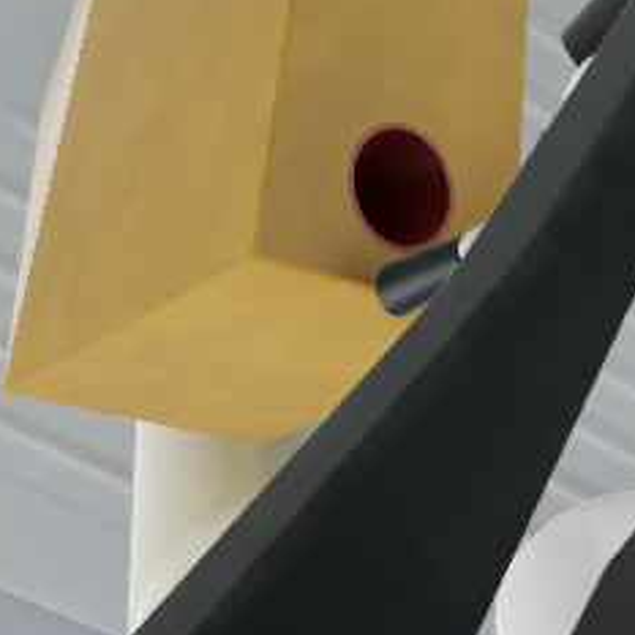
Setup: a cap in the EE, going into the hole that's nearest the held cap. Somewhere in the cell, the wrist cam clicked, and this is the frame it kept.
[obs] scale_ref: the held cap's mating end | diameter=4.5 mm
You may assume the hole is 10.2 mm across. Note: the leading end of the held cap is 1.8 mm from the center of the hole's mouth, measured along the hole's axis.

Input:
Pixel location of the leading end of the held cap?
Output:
(397, 289)
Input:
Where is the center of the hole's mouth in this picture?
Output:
(402, 186)
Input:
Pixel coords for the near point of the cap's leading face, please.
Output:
(376, 300)
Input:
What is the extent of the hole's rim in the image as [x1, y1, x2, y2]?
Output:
[353, 128, 449, 246]
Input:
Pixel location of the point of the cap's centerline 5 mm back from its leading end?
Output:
(434, 271)
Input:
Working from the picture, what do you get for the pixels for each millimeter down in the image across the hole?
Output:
11.7
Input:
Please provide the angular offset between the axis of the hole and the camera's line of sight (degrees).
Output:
42°
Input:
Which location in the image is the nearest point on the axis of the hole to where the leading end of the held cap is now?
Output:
(415, 179)
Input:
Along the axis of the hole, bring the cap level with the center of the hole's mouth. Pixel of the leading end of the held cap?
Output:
(383, 296)
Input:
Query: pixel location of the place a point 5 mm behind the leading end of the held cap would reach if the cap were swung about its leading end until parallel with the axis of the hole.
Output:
(436, 270)
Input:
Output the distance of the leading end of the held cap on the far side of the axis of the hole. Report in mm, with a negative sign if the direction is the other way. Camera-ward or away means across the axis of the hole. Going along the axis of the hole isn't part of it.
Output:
-6.3
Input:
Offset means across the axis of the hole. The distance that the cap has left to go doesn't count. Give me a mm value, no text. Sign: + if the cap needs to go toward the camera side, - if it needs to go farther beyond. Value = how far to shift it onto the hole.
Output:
-6.3
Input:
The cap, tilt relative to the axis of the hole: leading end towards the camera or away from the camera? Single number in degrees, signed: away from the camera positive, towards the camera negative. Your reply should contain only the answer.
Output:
2
